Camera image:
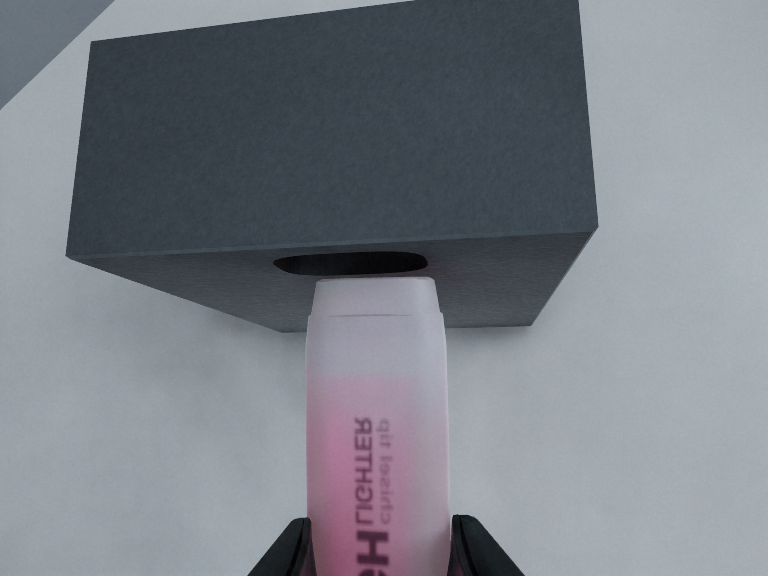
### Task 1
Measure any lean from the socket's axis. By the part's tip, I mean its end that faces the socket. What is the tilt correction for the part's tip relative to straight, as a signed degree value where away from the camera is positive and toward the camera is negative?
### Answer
+11°
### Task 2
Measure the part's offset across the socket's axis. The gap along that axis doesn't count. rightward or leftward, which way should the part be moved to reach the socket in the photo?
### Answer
leftward
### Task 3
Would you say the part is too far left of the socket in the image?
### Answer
No
